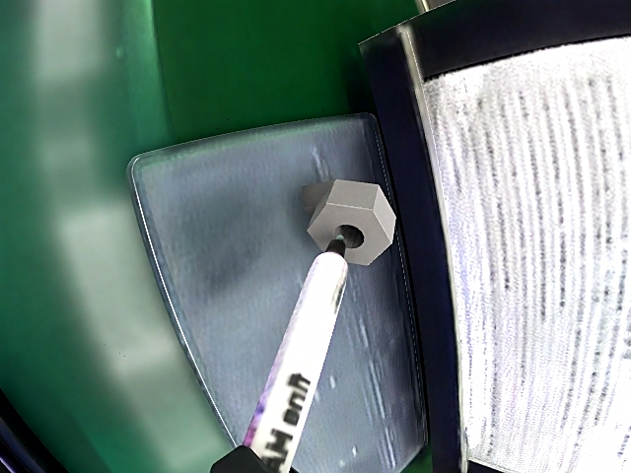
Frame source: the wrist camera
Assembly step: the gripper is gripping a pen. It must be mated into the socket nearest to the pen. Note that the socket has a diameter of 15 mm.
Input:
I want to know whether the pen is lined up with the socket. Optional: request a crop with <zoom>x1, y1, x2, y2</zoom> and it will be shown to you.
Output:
<zoom>280, 200, 380, 300</zoom>
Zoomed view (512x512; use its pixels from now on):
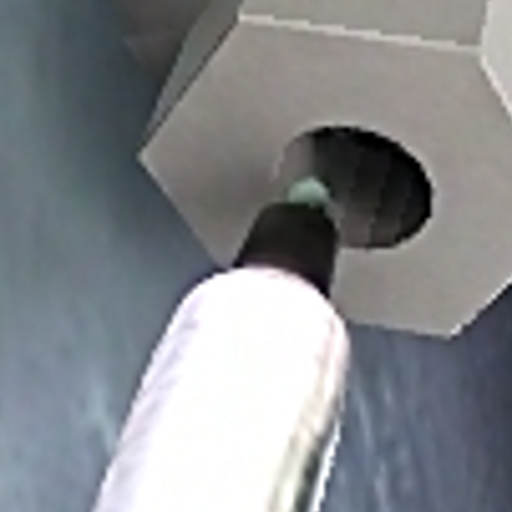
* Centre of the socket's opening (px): [351, 190]
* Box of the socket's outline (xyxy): [271, 125, 433, 250]
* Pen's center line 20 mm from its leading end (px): [261, 344]
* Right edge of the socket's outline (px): [431, 215]
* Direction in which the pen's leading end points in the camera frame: [0.27, -0.67, 0.70]
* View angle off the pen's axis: 44 degrees
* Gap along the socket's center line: 0.1 mm
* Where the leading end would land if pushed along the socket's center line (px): [312, 184]
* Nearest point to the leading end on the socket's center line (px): [351, 191]
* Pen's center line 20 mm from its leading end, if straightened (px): [259, 344]
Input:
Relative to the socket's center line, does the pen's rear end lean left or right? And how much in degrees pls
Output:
0 degrees
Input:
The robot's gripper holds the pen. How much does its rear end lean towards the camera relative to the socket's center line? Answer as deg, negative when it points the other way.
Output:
0
